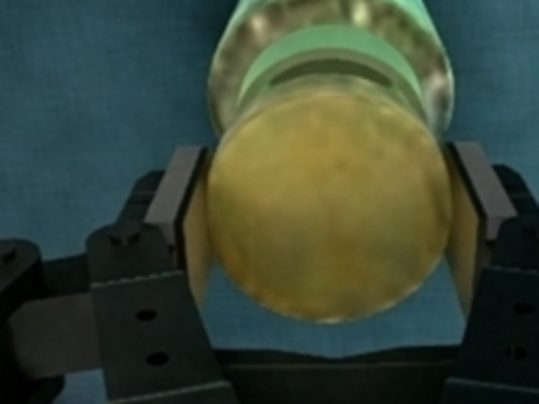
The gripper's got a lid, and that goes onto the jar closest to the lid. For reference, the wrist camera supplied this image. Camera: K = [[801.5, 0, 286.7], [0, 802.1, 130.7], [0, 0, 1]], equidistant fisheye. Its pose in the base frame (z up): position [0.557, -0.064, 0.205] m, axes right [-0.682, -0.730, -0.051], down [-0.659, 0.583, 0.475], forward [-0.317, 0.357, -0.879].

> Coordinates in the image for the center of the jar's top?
(330, 138)
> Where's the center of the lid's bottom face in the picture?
(327, 186)
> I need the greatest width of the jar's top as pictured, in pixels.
196
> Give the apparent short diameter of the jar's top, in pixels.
171
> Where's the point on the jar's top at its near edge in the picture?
(331, 46)
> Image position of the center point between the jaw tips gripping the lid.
(328, 197)
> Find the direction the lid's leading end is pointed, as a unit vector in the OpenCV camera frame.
[0.04, -0.31, 0.95]
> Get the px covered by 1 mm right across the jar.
4.6
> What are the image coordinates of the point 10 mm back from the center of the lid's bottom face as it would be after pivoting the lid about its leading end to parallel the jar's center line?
(327, 214)
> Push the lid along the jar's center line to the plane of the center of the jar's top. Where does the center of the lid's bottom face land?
(328, 152)
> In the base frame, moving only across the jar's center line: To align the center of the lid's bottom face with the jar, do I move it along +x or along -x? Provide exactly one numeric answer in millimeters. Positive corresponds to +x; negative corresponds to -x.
2.3
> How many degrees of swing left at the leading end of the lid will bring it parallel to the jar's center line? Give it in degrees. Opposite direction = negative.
-0.8
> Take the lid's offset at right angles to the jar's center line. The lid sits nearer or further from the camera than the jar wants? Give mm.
Further, 3.5 mm.
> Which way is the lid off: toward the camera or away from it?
Away from the camera, 3.5 mm.
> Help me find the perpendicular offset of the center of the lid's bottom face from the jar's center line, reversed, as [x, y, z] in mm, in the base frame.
[2.3, -2.7, 0.0]
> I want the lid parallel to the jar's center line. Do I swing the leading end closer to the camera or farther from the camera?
closer
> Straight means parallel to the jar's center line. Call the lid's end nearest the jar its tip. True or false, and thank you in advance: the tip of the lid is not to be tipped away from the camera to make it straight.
True
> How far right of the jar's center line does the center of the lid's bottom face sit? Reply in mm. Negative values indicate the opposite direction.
-0.4
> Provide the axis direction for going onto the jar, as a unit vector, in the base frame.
[0.00, 0.00, -1.00]
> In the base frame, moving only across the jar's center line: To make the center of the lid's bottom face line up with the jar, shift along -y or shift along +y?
-y
